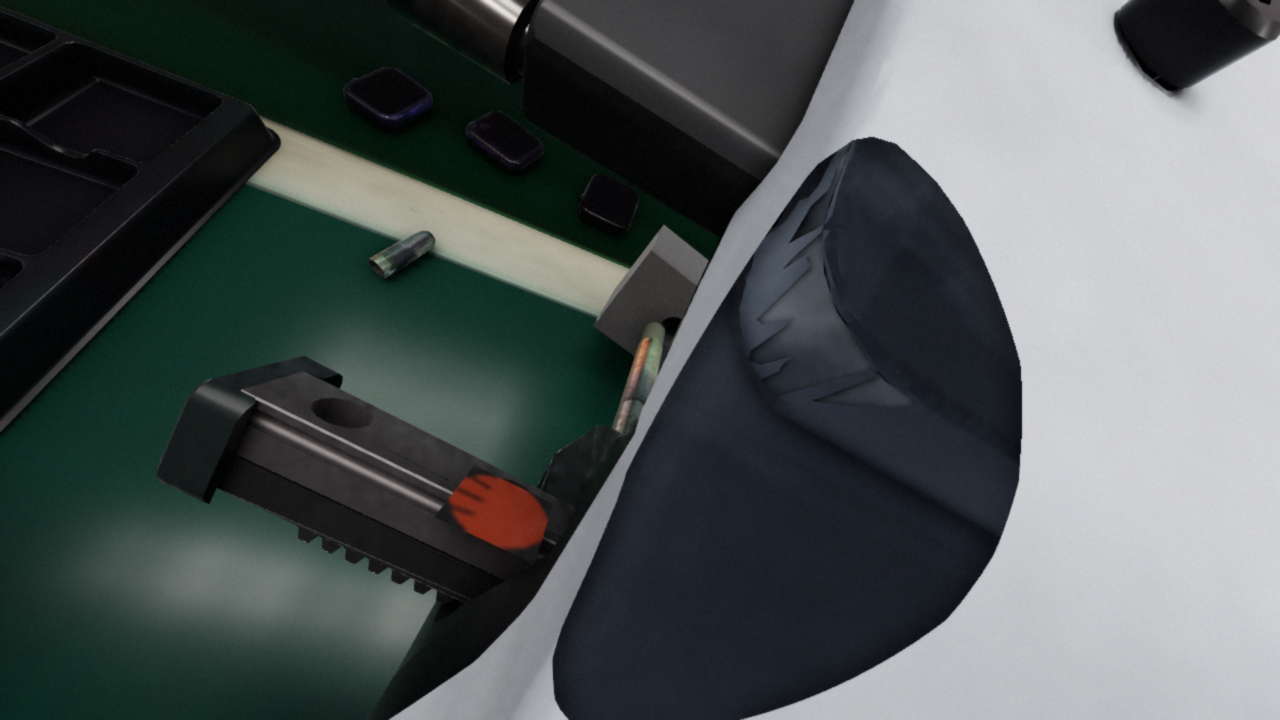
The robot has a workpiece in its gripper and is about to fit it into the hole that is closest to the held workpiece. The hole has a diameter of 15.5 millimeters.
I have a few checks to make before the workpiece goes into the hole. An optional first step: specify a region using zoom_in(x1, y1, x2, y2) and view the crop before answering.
zoom_in(590, 270, 720, 400)
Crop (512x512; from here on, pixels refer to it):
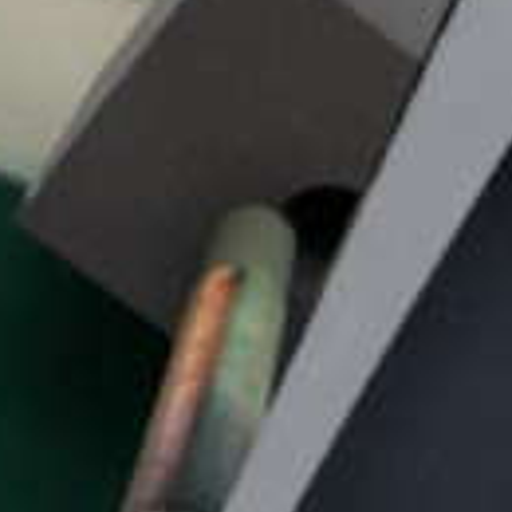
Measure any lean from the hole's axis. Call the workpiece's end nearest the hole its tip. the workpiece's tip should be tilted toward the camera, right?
no
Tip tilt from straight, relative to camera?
2° toward the camera.
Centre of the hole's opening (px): [330, 246]
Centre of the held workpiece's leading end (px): [256, 238]
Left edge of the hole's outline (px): [266, 231]
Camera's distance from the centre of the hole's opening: 21.3 cm
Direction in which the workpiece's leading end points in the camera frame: [0.14, -0.49, 0.86]
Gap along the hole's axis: 3.6 mm
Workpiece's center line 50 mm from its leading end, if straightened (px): [196, 456]
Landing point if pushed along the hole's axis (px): [259, 226]
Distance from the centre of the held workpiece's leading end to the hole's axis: 8.8 mm
